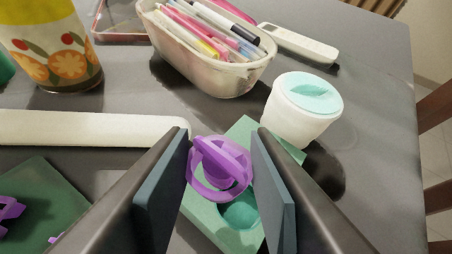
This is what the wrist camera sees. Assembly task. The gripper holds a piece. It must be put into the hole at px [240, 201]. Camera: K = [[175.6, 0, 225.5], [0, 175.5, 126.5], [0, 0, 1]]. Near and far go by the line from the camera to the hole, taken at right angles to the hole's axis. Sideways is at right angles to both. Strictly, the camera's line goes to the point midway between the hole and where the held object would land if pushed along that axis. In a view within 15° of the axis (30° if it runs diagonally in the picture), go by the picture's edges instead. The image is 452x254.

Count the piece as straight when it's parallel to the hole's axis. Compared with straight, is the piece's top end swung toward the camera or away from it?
The top end is swung toward the camera.
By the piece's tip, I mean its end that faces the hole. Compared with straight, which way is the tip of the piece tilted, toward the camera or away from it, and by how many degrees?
Away from the camera, 4°
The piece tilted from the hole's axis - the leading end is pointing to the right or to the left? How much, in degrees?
right, 6°
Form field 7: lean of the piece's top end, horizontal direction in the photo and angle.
Left, 6°
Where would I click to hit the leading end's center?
(219, 174)
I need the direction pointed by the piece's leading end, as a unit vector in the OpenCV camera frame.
[-0.02, 0.61, 0.79]
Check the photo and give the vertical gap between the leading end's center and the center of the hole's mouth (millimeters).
35 mm
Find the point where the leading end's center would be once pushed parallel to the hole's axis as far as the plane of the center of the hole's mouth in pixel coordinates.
(212, 197)
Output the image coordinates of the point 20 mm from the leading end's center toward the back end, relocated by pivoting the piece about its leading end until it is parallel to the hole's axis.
(225, 152)
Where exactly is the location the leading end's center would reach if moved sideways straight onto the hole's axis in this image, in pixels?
(255, 180)
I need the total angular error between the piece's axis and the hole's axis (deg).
7°
